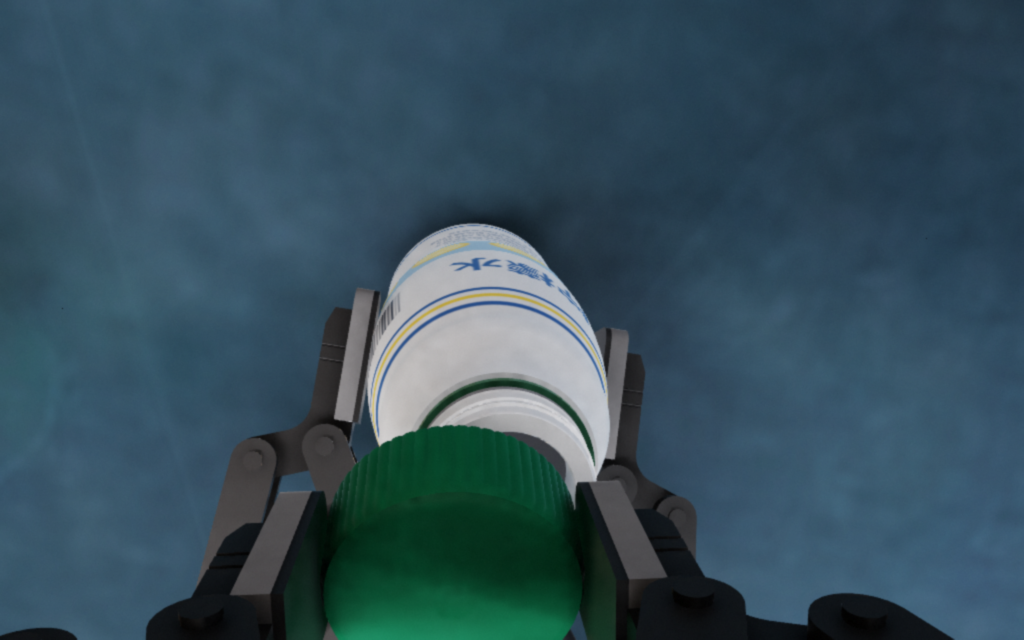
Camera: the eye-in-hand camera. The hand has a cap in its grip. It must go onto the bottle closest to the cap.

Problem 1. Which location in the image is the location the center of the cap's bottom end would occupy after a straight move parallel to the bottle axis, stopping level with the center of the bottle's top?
(451, 492)
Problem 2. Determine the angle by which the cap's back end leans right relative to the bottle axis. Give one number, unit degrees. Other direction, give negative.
-1
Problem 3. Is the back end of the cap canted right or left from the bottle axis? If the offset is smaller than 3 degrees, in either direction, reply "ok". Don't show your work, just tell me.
ok
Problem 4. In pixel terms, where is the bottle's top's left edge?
(415, 508)
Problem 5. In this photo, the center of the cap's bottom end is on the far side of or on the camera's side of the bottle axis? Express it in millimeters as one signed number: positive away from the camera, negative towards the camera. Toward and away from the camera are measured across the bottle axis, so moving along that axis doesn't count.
-2.5
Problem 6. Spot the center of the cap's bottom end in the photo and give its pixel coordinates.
(452, 527)
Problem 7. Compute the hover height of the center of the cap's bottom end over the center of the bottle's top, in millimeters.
15.6 mm
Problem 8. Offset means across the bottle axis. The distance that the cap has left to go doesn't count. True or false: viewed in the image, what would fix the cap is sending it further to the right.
True
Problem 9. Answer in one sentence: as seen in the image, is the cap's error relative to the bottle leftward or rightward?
Its error is leftward.
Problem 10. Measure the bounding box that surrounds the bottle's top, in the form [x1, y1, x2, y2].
[416, 410, 597, 582]
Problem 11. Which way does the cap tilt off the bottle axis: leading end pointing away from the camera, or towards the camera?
Towards
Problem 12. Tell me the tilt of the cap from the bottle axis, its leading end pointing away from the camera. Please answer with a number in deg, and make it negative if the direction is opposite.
-15
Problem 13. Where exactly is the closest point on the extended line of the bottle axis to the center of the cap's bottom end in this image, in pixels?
(513, 533)
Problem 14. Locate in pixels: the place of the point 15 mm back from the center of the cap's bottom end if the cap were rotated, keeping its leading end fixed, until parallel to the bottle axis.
(454, 568)
